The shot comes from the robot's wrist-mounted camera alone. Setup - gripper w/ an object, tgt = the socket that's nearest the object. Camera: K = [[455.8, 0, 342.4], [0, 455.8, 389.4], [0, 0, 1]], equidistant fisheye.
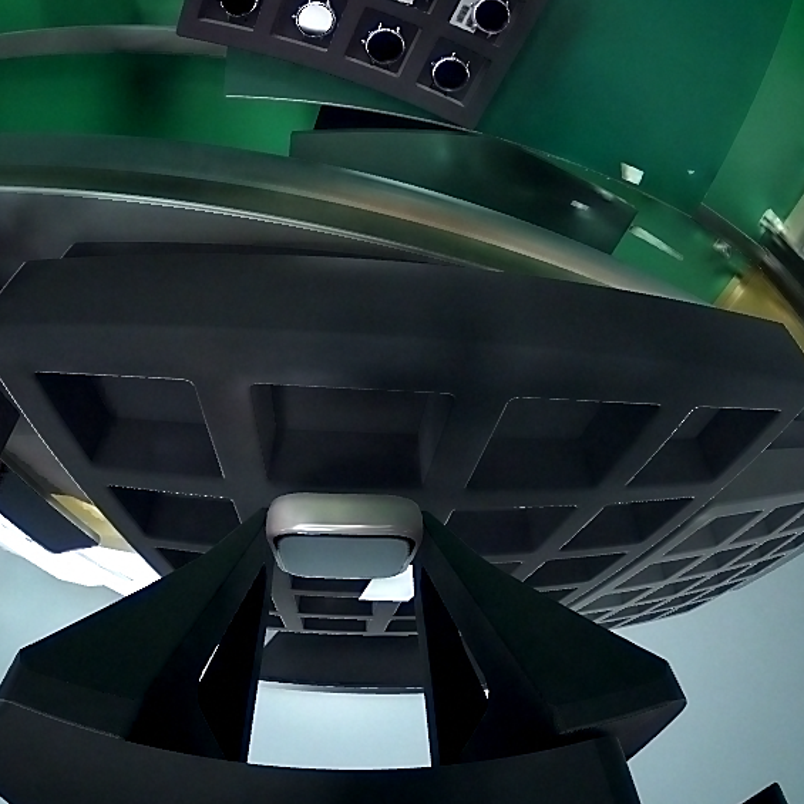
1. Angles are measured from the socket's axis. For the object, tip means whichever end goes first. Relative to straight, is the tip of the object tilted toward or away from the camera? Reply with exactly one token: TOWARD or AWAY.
TOWARD

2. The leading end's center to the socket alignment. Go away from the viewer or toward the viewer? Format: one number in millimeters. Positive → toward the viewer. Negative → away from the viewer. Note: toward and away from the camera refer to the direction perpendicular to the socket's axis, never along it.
-14.8

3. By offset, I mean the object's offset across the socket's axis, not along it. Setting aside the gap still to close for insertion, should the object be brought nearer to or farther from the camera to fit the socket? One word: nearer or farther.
farther

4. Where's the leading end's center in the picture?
[344, 520]

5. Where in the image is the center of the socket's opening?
[348, 446]

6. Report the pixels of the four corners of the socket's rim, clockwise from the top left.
[246, 384], [458, 394], [422, 491], [265, 484]

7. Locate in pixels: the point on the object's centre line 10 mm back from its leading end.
[343, 555]

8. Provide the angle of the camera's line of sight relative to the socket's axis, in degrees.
56 degrees

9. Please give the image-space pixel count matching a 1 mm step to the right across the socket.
3.0

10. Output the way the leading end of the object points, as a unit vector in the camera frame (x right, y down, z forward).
[0.02, -0.79, 0.61]

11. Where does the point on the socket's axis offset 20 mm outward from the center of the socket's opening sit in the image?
[346, 500]

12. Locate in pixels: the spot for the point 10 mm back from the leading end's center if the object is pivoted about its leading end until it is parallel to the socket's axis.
[343, 555]

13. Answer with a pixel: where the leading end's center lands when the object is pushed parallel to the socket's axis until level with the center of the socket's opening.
[347, 420]
